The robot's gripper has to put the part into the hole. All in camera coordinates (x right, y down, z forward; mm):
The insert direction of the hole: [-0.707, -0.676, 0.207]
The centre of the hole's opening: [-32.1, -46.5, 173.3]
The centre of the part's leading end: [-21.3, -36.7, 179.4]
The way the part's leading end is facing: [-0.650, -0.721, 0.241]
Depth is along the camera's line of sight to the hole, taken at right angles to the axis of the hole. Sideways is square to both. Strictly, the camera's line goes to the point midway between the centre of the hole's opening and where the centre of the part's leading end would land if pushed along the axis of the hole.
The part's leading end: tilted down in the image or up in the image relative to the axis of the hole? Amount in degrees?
up, 4°
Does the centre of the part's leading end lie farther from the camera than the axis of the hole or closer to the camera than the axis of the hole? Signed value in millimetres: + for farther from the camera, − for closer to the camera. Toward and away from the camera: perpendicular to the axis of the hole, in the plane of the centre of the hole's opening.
8.9
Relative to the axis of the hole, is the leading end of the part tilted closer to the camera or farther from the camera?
farther
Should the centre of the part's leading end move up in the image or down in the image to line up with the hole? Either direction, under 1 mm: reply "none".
none
